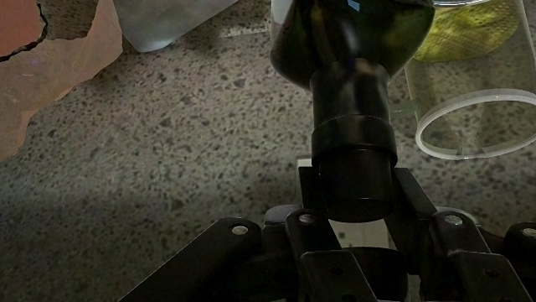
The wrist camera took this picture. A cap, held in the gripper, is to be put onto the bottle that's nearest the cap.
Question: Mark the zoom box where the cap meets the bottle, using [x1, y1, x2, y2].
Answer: [280, 160, 420, 300]
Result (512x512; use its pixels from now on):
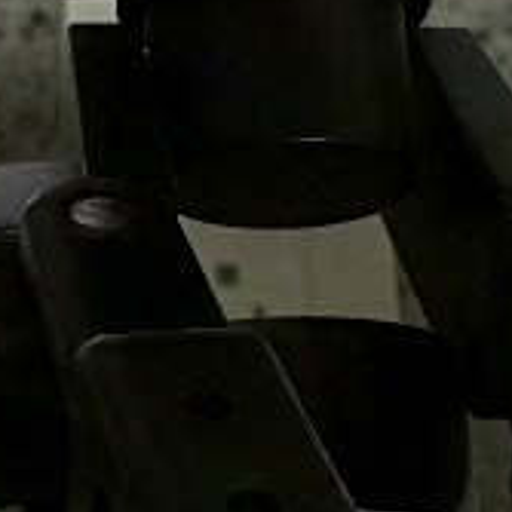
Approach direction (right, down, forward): [0.03, -0.89, 0.45]
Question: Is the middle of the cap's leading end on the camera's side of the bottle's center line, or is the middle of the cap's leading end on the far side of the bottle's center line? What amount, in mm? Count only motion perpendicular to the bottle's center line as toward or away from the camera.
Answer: 5 mm to the far side
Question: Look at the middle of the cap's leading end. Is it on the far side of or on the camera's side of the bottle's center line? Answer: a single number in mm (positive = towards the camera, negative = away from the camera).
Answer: -5
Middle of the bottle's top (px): [282, 190]
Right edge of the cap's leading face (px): [458, 348]
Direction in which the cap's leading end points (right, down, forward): [0.02, -0.90, 0.43]
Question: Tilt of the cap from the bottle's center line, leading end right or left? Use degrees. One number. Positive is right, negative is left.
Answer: 0
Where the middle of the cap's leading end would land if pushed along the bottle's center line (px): [280, 209]
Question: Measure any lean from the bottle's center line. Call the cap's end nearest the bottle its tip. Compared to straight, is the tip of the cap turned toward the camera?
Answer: Yes
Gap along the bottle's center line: 14 mm
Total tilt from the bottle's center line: 2°
